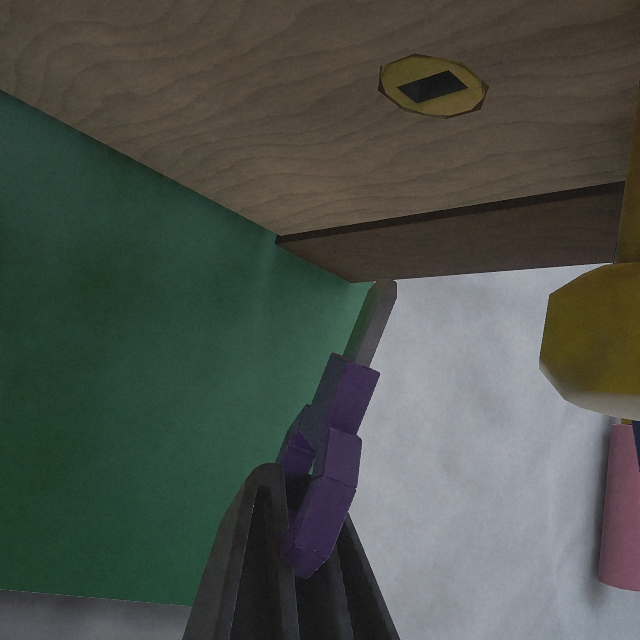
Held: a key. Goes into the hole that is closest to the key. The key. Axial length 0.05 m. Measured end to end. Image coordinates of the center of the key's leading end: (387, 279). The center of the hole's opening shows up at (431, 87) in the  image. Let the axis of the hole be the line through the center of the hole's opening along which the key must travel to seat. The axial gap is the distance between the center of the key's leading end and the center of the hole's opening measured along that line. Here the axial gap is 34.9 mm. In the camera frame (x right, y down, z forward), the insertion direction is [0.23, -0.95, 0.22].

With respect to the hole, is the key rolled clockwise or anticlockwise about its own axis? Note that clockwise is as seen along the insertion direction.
Anticlockwise
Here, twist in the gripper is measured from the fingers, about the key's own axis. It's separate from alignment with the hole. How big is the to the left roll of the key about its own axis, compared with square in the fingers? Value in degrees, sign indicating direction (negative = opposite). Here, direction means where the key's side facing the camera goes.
6
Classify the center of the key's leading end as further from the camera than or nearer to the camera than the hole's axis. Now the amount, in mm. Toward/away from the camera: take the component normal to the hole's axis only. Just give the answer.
Further, 4.8 mm
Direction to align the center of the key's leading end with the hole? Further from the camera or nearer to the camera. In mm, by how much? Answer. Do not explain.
Nearer, 4.8 mm
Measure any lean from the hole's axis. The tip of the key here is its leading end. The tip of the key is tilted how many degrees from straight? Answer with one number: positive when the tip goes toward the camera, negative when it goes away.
+11°
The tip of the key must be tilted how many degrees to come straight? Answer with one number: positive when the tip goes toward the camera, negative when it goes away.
-11°
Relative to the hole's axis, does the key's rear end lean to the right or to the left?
Left
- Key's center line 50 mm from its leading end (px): (280, 549)
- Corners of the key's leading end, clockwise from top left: (375, 277), (388, 277), (400, 282), (387, 282)
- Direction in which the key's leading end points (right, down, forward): [0.37, -0.93, 0.01]
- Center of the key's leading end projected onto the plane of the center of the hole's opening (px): (427, 101)
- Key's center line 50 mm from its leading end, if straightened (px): (321, 575)
